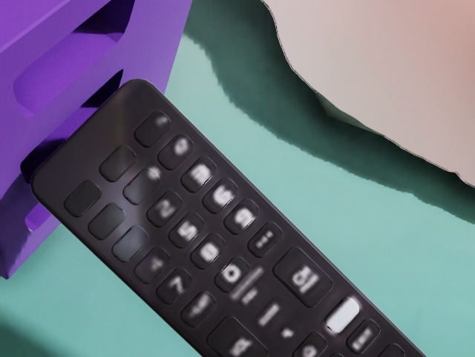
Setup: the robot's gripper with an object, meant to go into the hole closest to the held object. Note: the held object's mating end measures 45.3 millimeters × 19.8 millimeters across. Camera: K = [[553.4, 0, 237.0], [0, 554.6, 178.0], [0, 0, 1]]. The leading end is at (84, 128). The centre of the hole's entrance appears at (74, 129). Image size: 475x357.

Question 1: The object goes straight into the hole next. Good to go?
Not yet. Tilt the object's rear end 9° up in the image and 8° closer to the camera, pivoting on its leading end. Roll it 28° clockwise, as seen from its rear end. Shift the object 2 mm down in the image and 10 mm farther from the camera. Then guide it straight in.
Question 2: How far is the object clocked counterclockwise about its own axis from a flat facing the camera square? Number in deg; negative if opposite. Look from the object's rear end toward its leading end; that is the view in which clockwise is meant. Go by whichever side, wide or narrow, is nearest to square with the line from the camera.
3
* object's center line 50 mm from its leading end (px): (206, 247)
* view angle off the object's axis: 80°
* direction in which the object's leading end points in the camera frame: [-0.71, -0.70, -0.08]
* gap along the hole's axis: 6 mm
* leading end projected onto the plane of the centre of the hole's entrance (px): (68, 117)
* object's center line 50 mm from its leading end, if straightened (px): (224, 228)
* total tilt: 12°
